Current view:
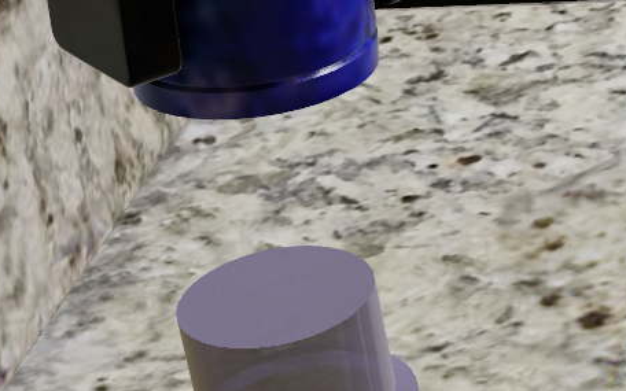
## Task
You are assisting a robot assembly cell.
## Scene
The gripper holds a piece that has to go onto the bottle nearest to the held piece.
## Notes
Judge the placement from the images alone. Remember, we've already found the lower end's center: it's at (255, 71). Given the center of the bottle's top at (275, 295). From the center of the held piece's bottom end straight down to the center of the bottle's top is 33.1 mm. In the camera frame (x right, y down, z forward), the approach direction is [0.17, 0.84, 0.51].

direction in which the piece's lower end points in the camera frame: [0.11, 0.88, 0.46]

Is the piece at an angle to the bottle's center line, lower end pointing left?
yes

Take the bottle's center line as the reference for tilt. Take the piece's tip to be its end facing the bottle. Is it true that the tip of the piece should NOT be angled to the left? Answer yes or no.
yes

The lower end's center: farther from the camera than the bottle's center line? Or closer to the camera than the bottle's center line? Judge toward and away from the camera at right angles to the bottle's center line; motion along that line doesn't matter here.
closer

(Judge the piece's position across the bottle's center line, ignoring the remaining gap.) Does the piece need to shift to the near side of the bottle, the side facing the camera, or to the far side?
far
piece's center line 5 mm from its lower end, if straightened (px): (247, 34)
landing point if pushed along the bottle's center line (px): (307, 302)

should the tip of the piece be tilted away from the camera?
yes

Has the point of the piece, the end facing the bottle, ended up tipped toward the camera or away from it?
Toward the camera
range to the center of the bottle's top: 47.1 cm
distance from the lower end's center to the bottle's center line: 5.5 mm
